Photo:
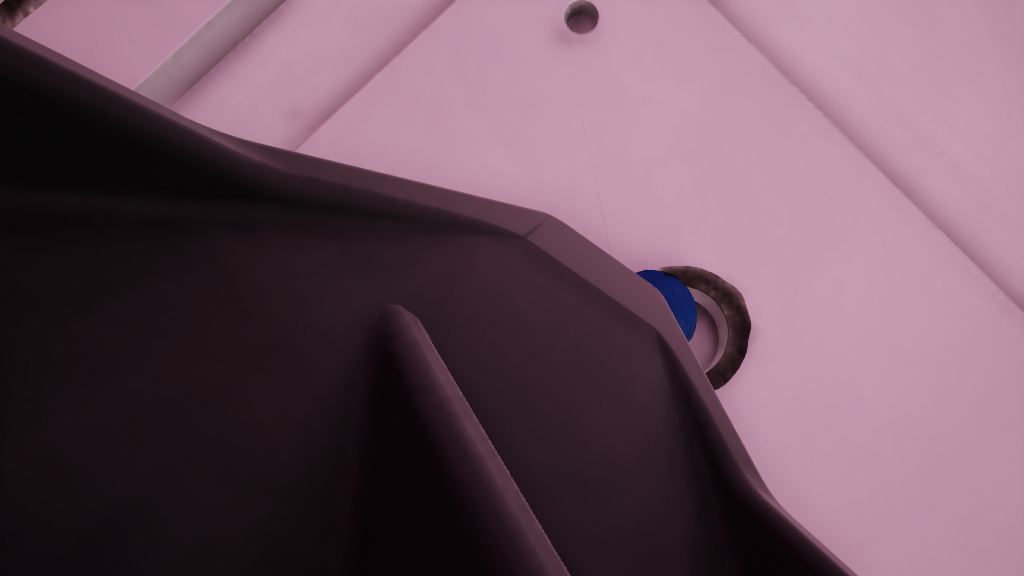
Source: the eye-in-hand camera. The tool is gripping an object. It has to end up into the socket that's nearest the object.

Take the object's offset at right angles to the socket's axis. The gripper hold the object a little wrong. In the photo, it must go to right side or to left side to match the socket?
Right side
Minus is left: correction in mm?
2.7 mm
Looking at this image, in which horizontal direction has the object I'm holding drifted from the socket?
To the left.
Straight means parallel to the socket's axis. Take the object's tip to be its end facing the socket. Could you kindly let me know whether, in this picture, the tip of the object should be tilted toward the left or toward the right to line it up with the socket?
The tip should be tilted toward the left.
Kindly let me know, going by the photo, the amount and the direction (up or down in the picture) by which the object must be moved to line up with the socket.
Down, 1.5 mm
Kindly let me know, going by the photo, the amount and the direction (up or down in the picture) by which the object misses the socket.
Up, 1.5 mm
